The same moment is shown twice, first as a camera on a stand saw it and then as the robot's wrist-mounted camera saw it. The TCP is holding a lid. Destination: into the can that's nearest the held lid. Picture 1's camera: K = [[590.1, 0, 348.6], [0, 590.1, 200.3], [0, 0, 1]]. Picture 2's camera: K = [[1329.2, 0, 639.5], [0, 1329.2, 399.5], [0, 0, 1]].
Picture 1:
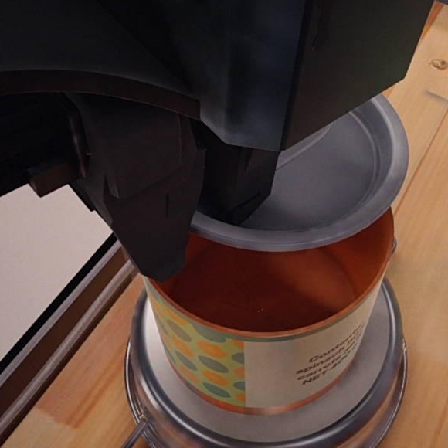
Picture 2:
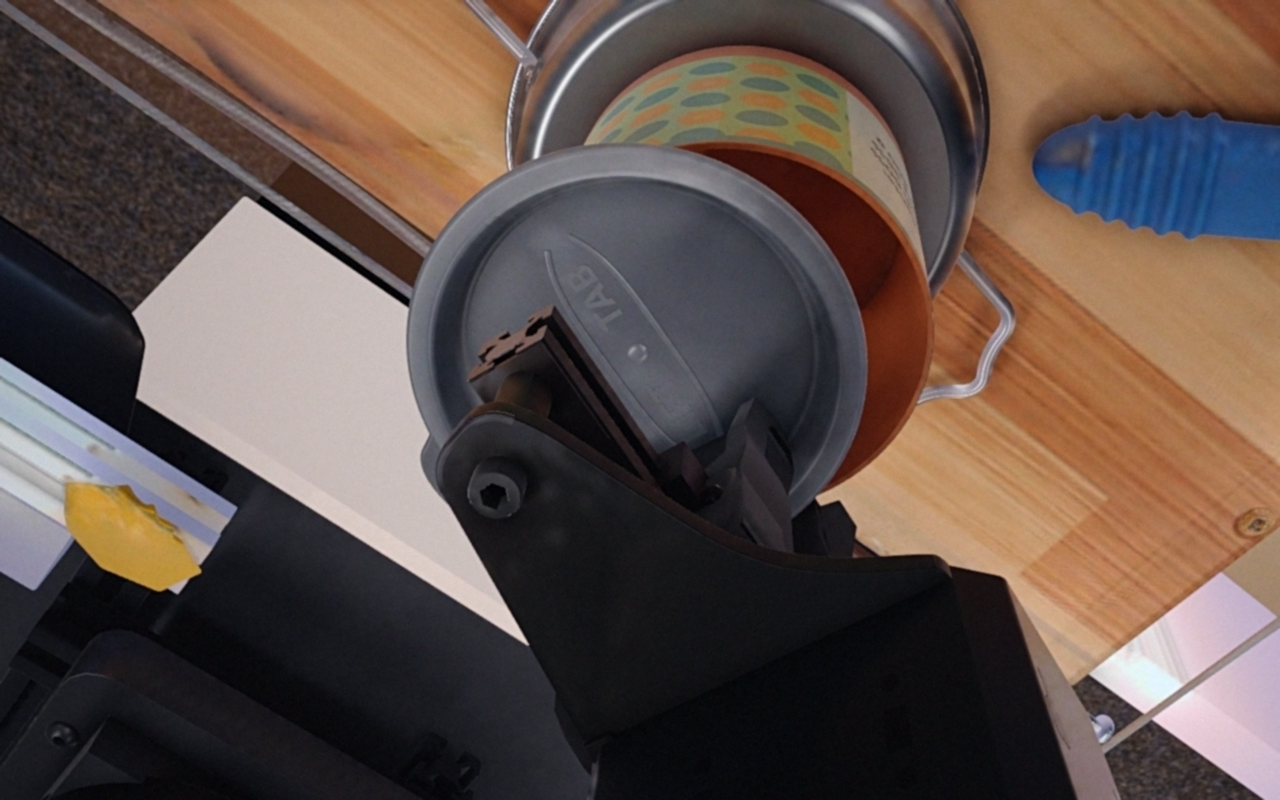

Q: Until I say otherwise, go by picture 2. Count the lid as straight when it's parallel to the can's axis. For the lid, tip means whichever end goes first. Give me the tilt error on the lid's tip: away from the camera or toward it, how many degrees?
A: Away from the camera, 2°

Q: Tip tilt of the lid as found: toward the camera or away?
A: As found, the tip is tilted 2° away from the camera.

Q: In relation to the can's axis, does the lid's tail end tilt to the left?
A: Yes
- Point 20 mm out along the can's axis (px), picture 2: (718, 407)
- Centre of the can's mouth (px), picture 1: (267, 215)

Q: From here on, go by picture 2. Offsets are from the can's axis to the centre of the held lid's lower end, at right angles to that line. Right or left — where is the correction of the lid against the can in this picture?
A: Right
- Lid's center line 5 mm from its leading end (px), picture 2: (633, 367)
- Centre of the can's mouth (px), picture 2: (722, 341)
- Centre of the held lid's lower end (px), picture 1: (271, 151)
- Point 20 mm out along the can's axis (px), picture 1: (269, 163)
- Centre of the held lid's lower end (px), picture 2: (638, 352)

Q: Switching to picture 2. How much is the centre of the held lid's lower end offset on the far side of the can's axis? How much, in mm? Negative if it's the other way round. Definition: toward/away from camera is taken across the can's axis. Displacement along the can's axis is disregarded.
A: -1.4

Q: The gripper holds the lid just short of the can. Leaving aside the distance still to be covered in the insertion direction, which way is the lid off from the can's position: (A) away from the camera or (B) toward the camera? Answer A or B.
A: B
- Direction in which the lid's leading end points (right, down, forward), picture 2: [0.14, -0.46, 0.88]
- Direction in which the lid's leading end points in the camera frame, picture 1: [-0.15, 0.63, 0.76]
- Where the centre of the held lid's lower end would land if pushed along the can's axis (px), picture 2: (644, 323)
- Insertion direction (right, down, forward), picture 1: [-0.13, 0.59, 0.80]
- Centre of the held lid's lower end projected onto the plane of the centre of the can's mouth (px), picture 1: (271, 176)

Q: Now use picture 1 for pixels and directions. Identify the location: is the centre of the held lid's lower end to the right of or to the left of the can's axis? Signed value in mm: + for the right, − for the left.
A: 0.5
